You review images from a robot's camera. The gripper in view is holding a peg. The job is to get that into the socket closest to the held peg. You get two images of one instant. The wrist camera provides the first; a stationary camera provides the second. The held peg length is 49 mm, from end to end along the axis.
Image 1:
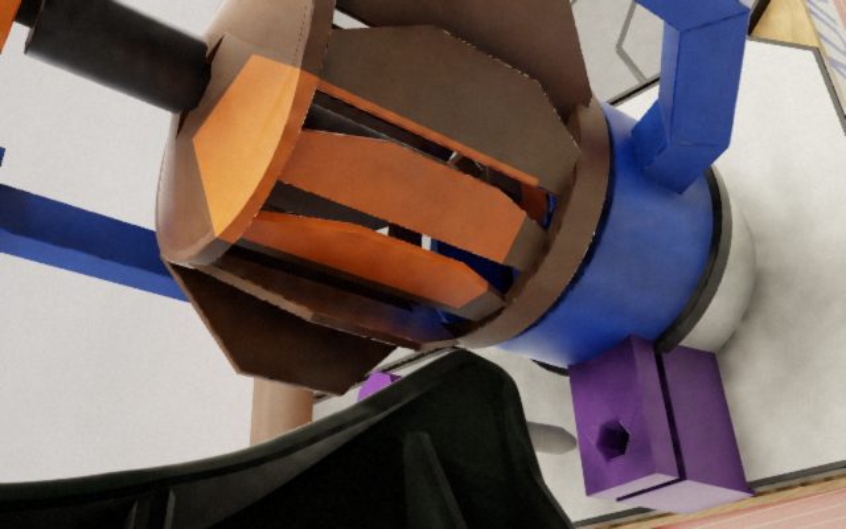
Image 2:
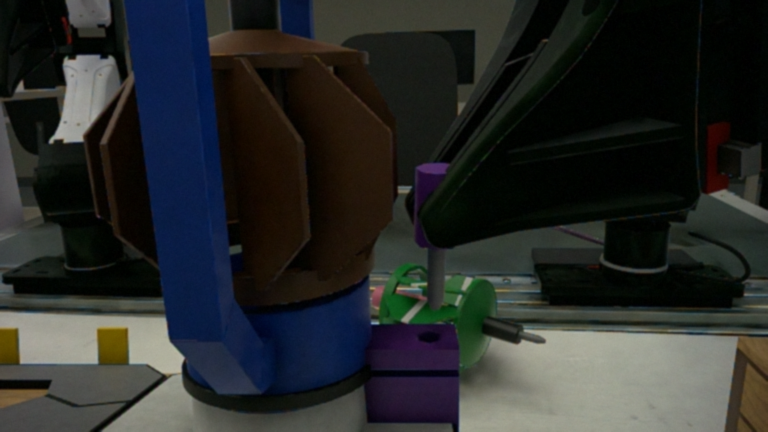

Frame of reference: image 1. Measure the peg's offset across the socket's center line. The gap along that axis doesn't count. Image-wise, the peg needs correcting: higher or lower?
Higher
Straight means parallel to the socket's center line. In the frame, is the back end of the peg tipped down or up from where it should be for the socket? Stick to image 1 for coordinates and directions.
down
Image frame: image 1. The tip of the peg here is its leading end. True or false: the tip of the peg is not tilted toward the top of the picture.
False
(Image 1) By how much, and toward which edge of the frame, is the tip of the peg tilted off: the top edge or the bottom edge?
3° toward the top edge
